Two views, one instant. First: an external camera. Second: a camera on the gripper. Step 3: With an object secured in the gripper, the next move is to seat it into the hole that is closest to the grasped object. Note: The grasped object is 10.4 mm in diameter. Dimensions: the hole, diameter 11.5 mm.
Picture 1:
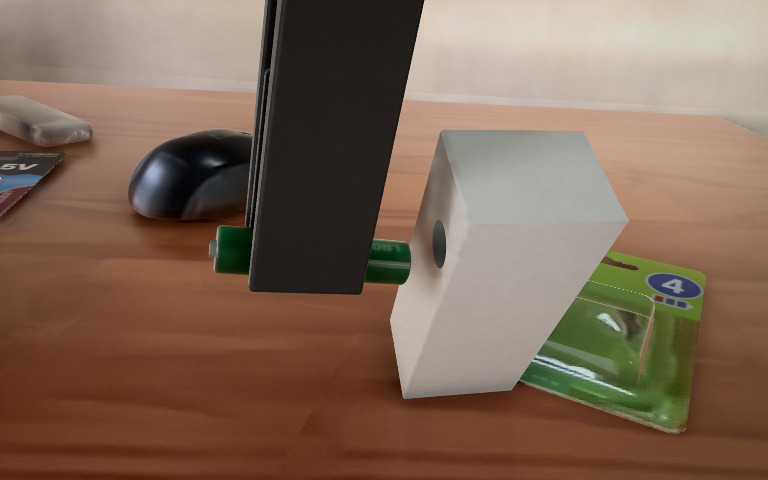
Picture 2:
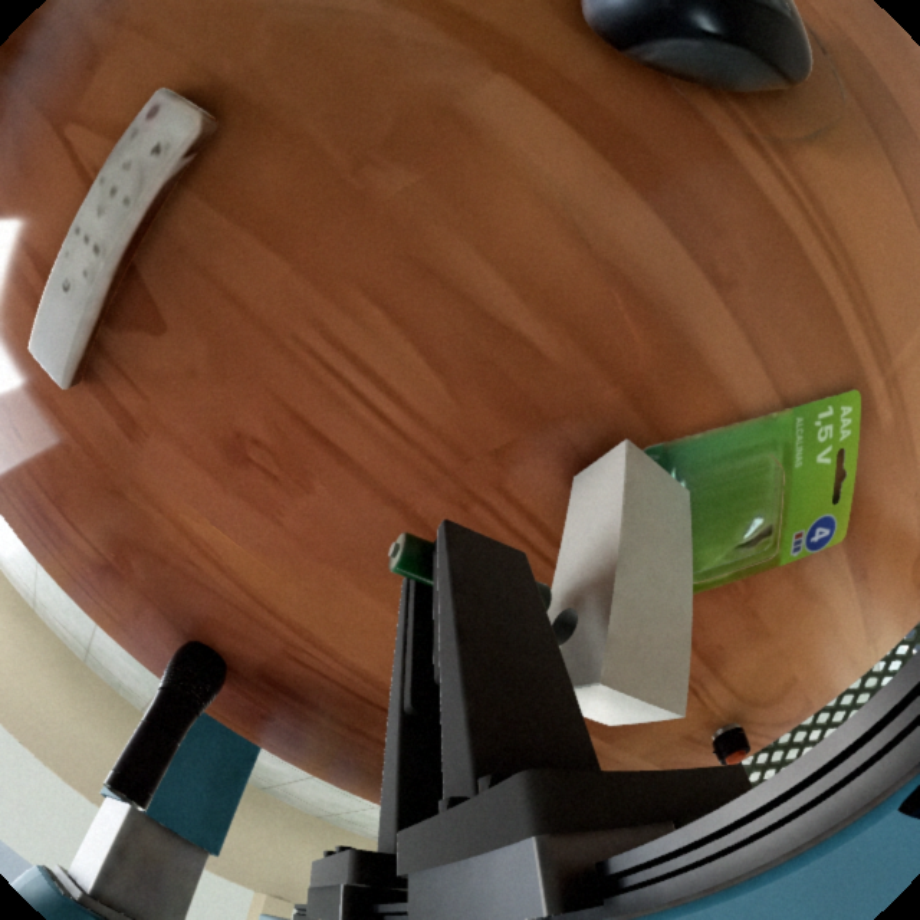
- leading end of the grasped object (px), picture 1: [404, 263]
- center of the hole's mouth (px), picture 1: [439, 244]
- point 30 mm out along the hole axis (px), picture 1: [311, 247]
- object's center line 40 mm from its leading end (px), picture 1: [231, 249]
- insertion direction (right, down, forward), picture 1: [0.98, -0.03, 0.19]
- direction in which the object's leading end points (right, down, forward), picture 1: [0.94, 0.08, 0.32]
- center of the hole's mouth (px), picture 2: [563, 626]
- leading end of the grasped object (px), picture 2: [540, 602]
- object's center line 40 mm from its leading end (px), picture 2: [408, 555]
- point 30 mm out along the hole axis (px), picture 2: [474, 578]
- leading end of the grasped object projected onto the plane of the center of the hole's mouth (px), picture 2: [561, 613]
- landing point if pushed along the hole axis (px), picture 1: [436, 262]
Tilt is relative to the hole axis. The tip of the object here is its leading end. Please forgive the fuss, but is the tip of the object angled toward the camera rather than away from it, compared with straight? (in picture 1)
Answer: No
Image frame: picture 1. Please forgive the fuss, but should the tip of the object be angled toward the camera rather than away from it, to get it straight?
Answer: Yes
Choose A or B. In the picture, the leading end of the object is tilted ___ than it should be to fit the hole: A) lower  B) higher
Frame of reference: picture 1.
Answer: A
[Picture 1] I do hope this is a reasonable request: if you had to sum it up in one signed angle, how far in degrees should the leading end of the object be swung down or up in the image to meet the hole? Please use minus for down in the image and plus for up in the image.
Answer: +6°
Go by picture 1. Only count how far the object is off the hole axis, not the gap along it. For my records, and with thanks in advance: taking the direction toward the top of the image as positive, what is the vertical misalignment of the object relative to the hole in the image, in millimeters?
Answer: -4.3 mm
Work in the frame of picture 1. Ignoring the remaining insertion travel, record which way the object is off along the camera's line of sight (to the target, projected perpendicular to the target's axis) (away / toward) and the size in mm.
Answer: Away, 2.6 mm
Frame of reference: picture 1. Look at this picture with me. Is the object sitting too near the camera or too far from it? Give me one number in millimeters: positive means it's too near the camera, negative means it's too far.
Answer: -2.6 mm
